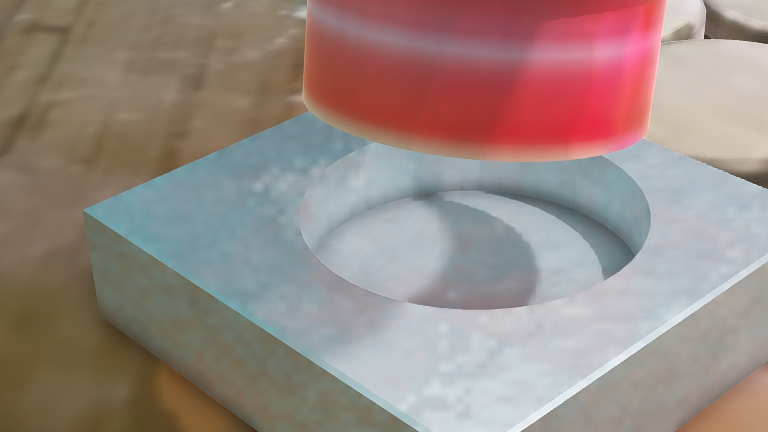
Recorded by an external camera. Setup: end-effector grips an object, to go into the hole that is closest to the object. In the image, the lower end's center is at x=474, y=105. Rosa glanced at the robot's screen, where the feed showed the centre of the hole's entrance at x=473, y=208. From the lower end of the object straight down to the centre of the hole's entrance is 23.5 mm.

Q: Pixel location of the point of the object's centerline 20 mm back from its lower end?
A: x=484, y=1

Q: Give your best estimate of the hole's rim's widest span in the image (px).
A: 351 px

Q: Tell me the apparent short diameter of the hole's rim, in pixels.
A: 183 px

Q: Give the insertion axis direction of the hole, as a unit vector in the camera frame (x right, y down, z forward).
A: [0.03, 0.85, 0.52]

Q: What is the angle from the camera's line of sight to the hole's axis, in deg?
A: 59°

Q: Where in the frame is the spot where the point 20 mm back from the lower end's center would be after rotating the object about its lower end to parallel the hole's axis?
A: x=475, y=7

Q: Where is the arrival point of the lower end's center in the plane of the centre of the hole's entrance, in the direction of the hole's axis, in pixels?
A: x=474, y=211

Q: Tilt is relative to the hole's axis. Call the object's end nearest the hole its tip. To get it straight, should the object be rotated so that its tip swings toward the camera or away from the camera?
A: Away from the camera

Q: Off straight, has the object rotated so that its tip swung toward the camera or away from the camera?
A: Toward the camera

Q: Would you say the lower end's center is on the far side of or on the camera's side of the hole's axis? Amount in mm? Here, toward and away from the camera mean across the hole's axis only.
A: camera's side, 1 mm

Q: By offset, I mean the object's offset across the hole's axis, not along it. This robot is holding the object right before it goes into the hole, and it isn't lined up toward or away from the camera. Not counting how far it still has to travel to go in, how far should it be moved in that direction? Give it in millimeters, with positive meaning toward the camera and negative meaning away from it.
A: -1 mm
